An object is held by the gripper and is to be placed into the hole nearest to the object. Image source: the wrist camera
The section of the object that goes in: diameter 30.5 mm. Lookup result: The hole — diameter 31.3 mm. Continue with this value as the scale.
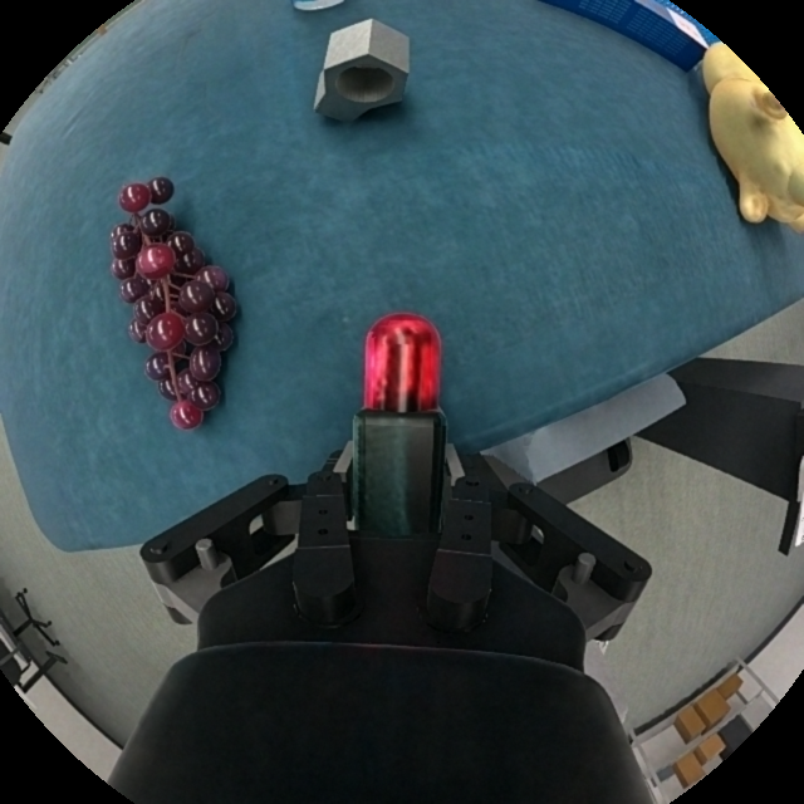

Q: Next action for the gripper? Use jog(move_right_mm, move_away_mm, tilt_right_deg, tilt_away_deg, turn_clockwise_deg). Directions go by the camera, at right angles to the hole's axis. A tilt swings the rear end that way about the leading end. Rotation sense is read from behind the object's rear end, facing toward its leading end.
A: jog(-21.7, 4.7, 1, 1, 0)
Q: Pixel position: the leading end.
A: (404, 314)
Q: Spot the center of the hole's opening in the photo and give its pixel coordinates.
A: (364, 84)
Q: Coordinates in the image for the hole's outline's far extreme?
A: (365, 102)
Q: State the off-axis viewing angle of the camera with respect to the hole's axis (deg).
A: 44°
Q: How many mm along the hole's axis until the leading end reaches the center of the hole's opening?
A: 132 mm
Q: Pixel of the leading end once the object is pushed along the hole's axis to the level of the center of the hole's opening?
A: (406, 80)
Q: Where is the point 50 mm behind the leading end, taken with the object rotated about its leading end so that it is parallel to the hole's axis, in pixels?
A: (403, 433)
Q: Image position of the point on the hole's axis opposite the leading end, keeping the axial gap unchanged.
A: (352, 315)
